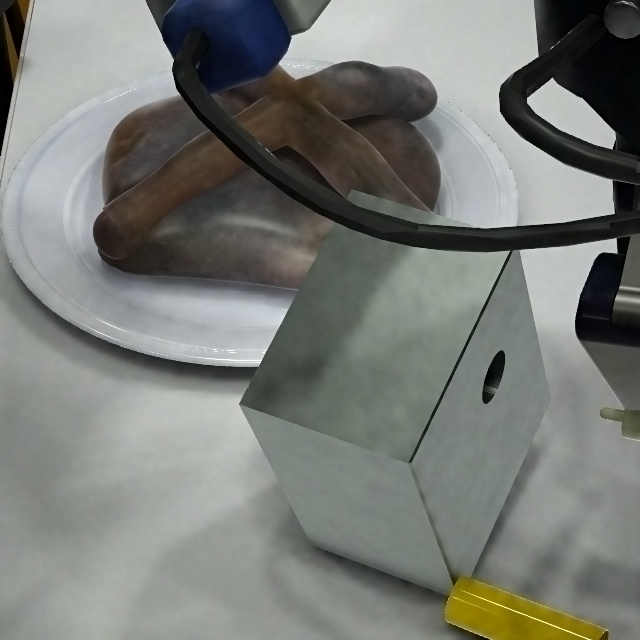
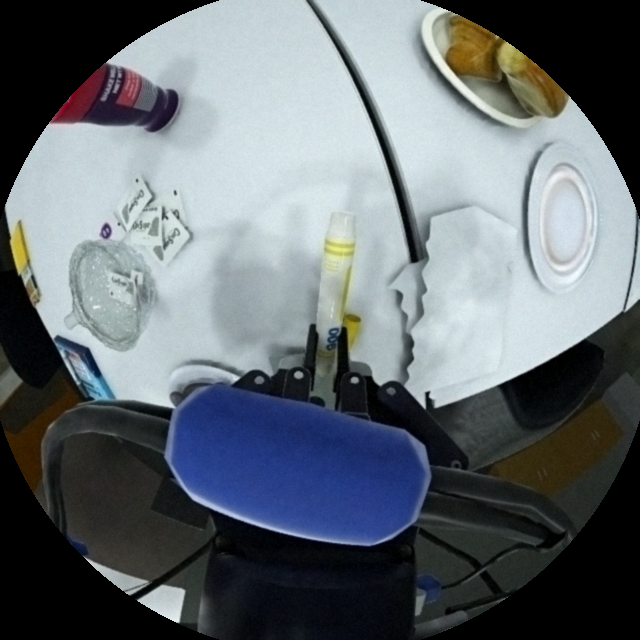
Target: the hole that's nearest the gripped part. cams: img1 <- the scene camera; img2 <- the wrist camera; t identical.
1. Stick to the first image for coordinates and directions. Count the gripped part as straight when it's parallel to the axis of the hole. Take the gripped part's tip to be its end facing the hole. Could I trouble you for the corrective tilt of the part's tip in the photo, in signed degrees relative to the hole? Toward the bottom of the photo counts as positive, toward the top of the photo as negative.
-7°
